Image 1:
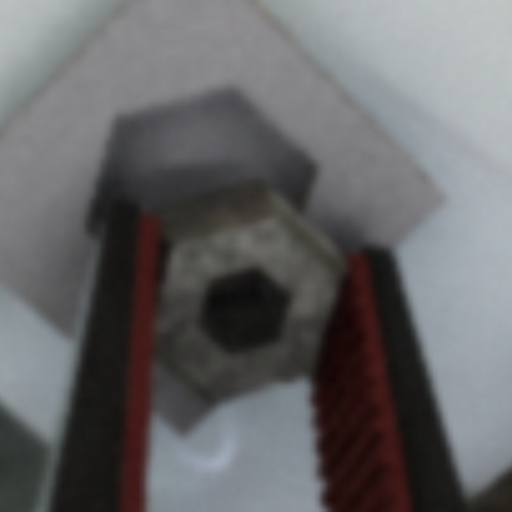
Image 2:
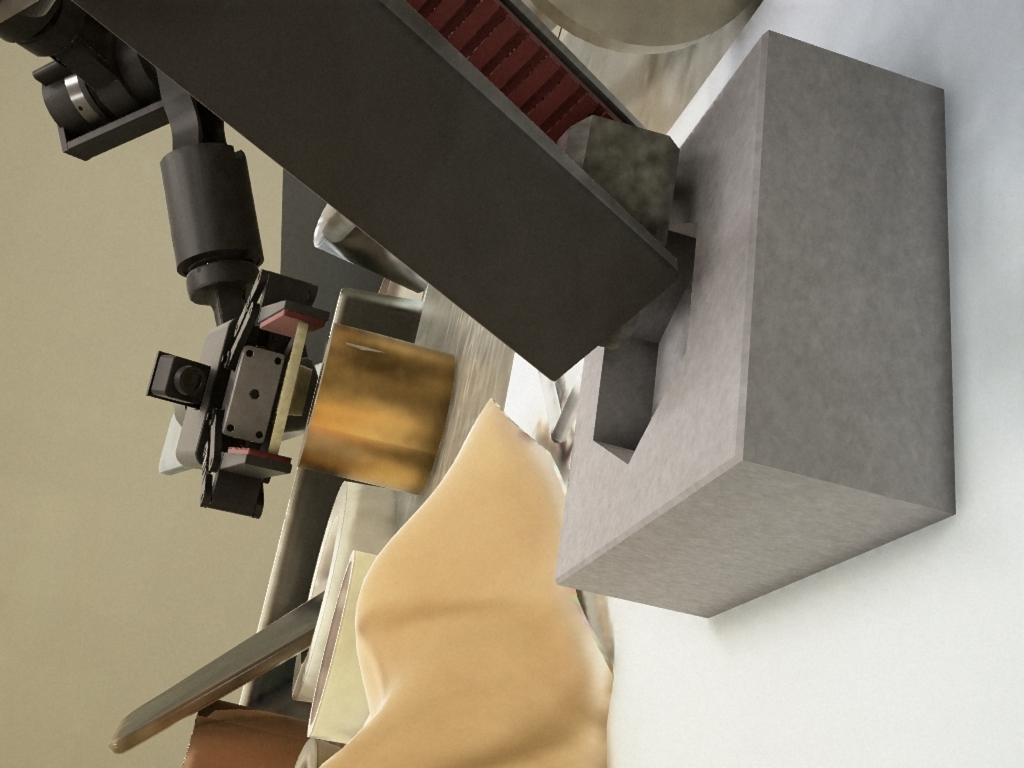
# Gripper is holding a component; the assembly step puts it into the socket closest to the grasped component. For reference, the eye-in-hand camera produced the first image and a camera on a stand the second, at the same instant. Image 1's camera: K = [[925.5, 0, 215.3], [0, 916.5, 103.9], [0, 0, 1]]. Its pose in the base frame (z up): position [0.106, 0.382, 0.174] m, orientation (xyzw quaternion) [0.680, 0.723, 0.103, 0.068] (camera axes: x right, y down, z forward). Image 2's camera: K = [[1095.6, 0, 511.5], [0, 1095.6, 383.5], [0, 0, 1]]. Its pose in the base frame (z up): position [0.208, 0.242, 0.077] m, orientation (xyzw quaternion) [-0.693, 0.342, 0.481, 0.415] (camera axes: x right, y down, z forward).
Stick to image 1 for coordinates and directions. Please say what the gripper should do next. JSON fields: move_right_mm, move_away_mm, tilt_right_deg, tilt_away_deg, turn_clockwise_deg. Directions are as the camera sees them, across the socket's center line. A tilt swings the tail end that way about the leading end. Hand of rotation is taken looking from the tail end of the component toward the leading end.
{"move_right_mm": -3.2, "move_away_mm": -12.4, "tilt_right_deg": -6, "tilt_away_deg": 2, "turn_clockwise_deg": 0}
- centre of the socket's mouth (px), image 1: (201, 198)
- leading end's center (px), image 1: (228, 272)
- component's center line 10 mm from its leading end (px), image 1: (238, 296)
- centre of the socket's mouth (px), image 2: (641, 338)
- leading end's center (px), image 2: (643, 248)
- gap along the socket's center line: 0.0031 m
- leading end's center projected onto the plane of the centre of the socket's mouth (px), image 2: (662, 254)
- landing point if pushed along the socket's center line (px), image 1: (227, 264)

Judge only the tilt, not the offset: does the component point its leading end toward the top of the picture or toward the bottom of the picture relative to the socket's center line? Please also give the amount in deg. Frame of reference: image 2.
up, 1.2 deg

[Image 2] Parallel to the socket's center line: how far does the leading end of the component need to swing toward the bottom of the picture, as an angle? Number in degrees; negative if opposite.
1.2
